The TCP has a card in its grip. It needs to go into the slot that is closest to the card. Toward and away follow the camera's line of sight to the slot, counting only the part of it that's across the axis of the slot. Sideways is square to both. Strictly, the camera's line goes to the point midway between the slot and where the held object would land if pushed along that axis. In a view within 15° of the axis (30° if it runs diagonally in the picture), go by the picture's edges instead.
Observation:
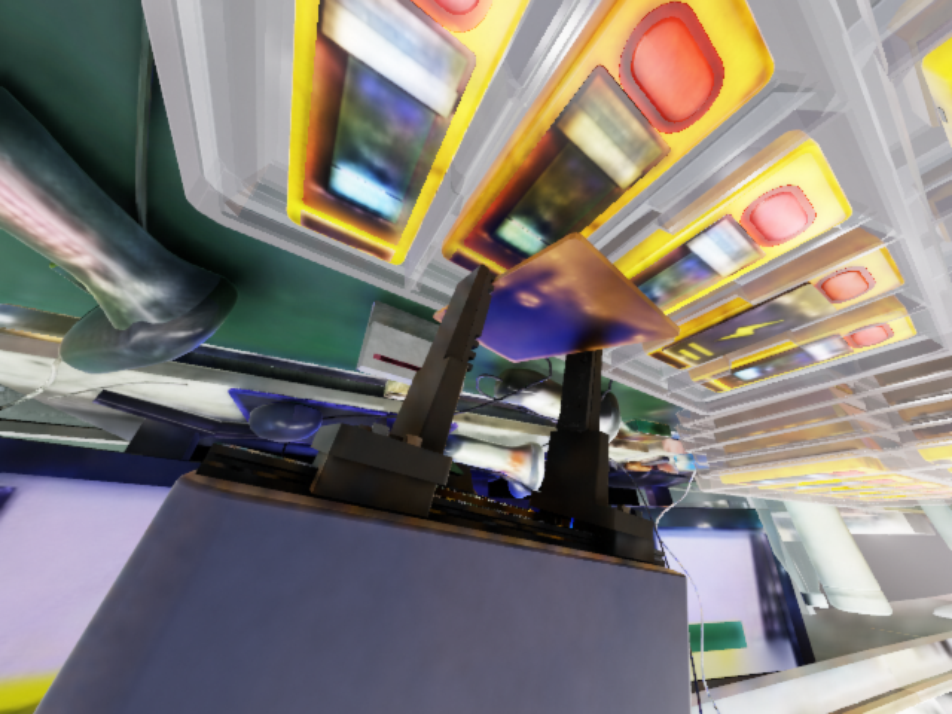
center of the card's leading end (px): (476,340)
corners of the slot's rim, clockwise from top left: (380,355), (448,376), (448,380), (379,359)
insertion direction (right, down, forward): [-0.55, 0.21, 0.81]
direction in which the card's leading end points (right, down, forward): [-0.53, 0.12, 0.84]
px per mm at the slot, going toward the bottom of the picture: 1.3
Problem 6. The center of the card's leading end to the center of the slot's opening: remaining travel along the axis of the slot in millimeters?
Hard to tell from this far: about 79 to 103 mm. A closer look would help.
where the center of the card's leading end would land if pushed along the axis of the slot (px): (416,367)
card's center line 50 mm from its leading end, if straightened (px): (544,308)
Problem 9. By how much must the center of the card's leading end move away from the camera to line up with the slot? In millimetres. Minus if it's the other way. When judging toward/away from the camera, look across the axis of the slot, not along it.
-0.7
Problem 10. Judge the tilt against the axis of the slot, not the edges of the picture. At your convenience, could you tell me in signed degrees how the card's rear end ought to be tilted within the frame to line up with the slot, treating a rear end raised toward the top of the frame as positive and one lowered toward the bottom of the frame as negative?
+4.3°
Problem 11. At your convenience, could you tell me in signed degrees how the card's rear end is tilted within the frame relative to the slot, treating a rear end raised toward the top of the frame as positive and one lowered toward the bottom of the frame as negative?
-4.3°
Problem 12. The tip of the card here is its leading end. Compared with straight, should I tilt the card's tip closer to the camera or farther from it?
Closer to the camera.
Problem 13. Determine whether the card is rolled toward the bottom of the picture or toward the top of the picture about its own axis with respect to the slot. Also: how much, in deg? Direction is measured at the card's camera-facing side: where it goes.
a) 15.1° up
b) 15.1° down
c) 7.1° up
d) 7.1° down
c
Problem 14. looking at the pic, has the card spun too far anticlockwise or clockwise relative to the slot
clockwise
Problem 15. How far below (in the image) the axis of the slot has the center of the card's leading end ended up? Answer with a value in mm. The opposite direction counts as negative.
-0.5
